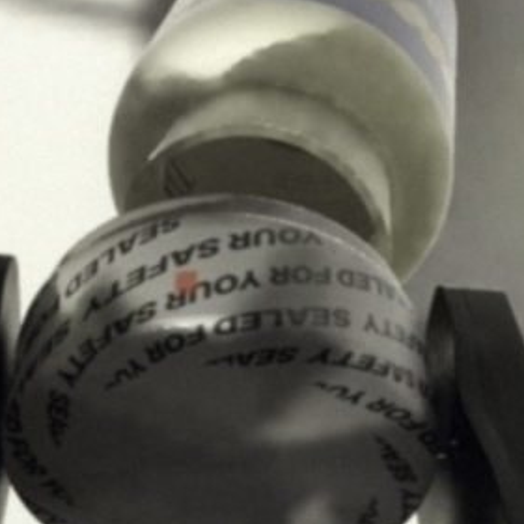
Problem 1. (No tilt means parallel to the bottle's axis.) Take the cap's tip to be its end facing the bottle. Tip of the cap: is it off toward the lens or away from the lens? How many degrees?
Toward the lens, 12°
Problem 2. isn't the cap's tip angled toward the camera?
yes
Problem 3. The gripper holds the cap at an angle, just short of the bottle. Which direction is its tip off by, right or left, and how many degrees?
Left, 11 degrees
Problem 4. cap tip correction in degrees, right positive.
11
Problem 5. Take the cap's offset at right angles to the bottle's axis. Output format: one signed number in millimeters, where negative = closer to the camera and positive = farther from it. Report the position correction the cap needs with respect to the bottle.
4.1
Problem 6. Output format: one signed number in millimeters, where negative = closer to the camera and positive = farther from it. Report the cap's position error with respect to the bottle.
-4.1
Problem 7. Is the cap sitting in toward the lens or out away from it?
in
